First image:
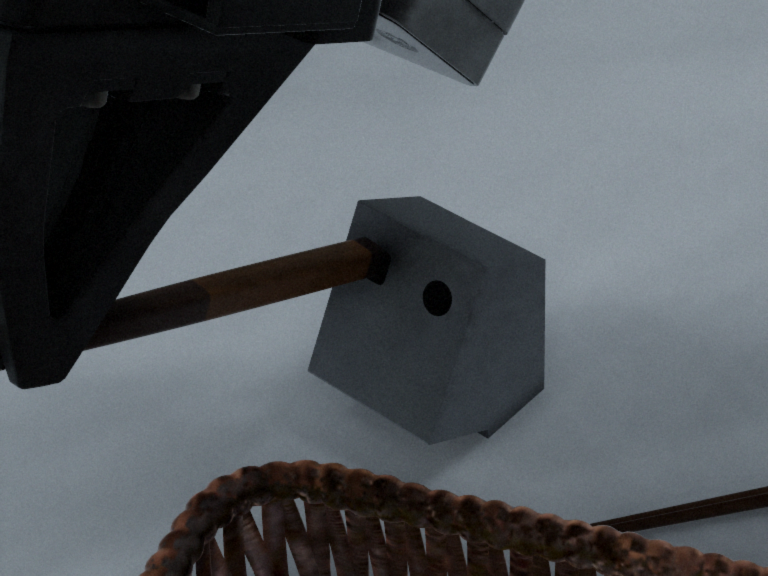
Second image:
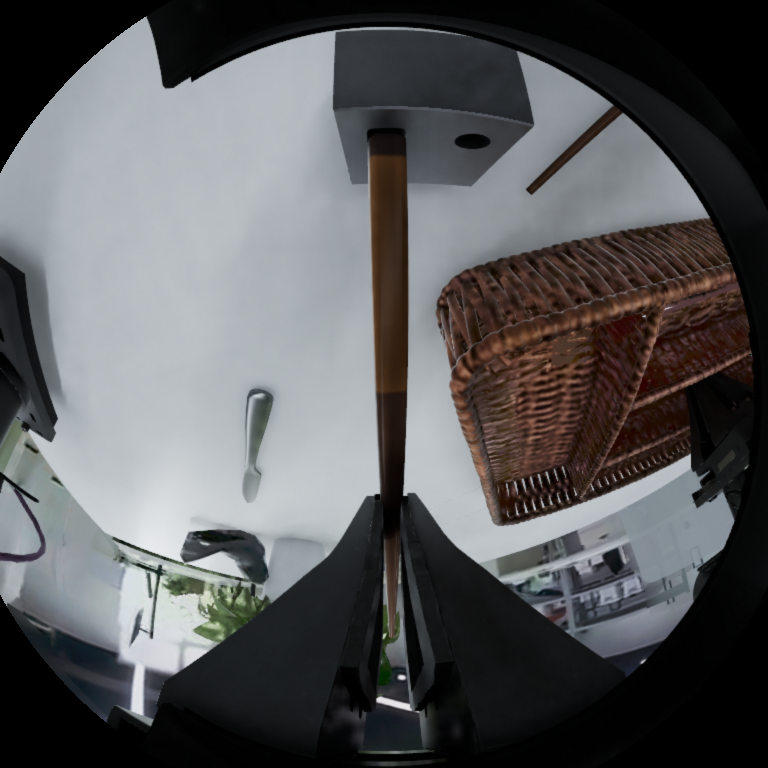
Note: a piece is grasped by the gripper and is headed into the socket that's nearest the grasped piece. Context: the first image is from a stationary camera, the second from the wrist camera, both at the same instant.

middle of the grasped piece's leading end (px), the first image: (372,255)
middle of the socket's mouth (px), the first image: (374,264)
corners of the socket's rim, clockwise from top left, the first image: (366,241), (392,255), (382,287), (356,273)
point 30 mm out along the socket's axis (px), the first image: (290,273)
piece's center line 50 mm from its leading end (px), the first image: (217,295)
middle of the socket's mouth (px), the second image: (386,136)
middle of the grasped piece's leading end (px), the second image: (386,138)
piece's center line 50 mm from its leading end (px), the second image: (390,361)
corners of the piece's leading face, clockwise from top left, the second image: (369,132), (407,133), (401,145), (367,144)
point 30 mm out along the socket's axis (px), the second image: (390,264)
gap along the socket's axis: 1.8 mm
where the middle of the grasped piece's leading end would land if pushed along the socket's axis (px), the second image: (385,131)
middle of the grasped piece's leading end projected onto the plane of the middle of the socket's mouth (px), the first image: (377,255)
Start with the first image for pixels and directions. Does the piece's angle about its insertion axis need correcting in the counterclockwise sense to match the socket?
Yes.
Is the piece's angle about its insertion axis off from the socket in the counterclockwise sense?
No.
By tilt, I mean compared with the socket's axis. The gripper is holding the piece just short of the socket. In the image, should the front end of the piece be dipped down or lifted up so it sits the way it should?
down
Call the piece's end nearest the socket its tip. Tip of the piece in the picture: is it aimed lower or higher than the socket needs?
higher
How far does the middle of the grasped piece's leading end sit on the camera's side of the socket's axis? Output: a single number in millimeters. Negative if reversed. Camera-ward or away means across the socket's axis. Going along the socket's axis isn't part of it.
1.0
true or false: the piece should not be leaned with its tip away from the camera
false
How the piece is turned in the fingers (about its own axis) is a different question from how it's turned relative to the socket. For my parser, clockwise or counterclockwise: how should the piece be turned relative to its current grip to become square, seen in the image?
counterclockwise
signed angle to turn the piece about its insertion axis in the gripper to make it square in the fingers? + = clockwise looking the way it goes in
-6°
